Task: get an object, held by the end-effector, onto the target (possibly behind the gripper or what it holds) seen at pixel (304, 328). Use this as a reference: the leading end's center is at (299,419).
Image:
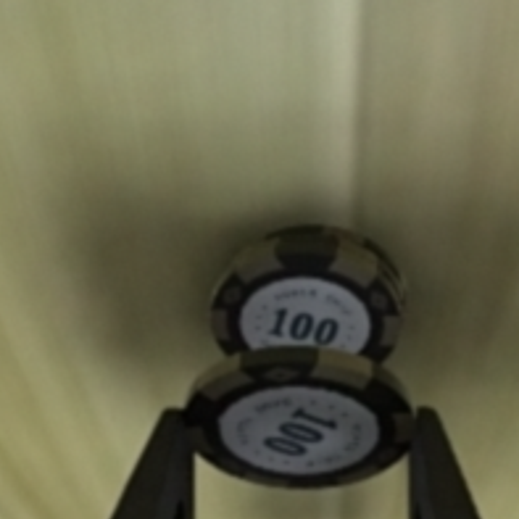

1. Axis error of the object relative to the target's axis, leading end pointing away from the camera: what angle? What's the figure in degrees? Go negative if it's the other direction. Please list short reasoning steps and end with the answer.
If it were straight, the object would be seen about 53° from end-on
It's seen about 56° from end-on
Its rear end leans 56 - 53 = 3° farther from the camera, so its leading end points closer to the camera
Answer: -3

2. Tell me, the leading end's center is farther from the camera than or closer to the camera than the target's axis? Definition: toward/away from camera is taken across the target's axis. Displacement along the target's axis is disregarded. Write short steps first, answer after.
Leading end at (299,419), target at (304,328)
Gap along the axis ≈ 28.6 mm
Pushed straight on, it lands at (306,306)
Its miss has a component of 21.8 px closer to the camera
Scale that way ≈ 3.5 px/mm
Offset = 21.8 / 3.5 = 6.2 mm
Answer: closer

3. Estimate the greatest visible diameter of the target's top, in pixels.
191 px

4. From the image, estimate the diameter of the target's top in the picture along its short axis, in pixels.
137 px

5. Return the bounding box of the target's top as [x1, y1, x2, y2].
[210, 252, 401, 389]

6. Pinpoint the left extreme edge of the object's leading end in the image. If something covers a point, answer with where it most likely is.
(184,413)

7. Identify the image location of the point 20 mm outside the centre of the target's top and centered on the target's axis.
(300,403)

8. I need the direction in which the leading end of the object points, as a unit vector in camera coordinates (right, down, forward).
[0.02, -0.79, 0.62]

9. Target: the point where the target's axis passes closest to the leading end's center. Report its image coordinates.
(297,440)
